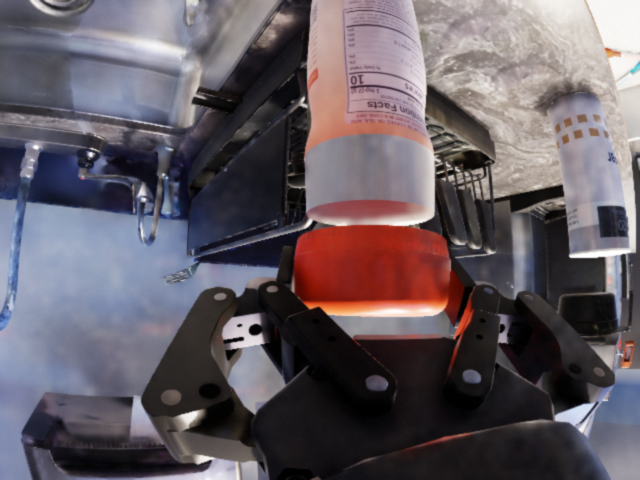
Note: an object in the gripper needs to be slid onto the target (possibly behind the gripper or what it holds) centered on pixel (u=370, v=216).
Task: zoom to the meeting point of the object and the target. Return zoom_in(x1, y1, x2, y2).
zoom_in(230, 70, 520, 360)
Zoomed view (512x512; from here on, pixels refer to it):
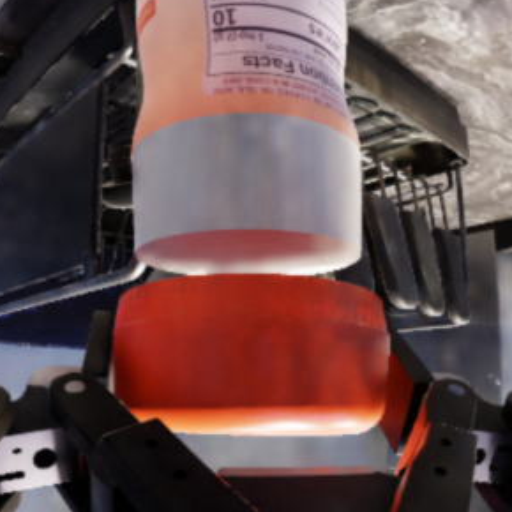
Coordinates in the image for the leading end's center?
(250, 306)
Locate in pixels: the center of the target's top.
(247, 259)
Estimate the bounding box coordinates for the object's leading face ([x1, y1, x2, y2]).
[118, 272, 382, 327]
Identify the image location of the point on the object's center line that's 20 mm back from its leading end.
(249, 379)
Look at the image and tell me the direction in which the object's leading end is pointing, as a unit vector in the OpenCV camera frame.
[0.04, -0.98, 0.21]
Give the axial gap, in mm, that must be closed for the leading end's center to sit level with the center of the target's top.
15.2 mm
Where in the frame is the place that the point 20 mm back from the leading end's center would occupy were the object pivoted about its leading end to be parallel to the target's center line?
(249, 379)
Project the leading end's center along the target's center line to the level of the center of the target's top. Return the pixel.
(250, 252)
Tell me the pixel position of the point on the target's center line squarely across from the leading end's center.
(247, 310)
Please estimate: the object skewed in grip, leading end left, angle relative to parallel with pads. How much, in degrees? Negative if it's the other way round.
-1
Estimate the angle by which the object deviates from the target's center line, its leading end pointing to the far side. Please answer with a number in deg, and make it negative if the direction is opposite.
4
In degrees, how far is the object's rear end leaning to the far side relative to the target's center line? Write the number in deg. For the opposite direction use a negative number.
-4
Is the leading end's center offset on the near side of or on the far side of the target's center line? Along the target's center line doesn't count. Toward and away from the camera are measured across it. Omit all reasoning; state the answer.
near side
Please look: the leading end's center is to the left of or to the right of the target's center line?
right
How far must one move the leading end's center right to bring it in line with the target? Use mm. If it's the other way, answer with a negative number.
-0.8
